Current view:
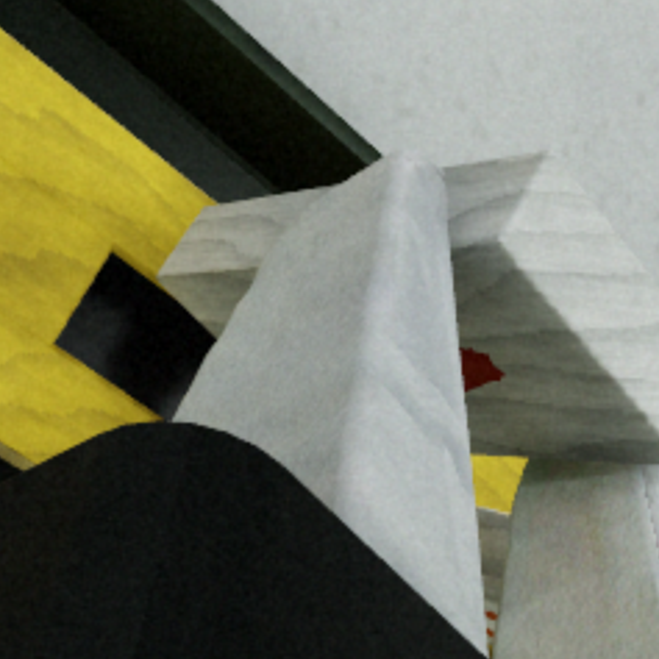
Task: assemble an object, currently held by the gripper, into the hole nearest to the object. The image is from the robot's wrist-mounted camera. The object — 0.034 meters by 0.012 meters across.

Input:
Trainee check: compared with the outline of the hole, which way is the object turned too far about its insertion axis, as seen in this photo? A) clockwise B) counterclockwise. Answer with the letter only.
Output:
A
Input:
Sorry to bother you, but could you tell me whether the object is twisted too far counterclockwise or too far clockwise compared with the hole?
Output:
Clockwise
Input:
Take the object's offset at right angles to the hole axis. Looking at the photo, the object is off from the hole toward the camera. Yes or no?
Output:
No
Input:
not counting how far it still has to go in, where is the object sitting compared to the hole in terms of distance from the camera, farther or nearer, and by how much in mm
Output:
farther, 4.6 mm
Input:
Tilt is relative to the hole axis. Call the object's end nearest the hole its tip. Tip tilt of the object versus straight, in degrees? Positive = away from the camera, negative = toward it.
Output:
-4.0°
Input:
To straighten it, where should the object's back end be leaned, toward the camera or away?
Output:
It should be leaned toward the camera.
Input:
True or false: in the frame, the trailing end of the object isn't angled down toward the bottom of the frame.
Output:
True
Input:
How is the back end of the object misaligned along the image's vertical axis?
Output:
Tilted up
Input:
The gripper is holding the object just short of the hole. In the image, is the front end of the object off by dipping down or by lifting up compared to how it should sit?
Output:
down
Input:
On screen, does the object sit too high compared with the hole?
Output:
Yes
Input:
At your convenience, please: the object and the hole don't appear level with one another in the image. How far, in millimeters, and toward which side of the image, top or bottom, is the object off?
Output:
Toward the top, 6.7 mm
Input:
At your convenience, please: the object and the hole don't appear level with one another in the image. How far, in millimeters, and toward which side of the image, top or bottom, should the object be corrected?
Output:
Toward the bottom, 6.7 mm
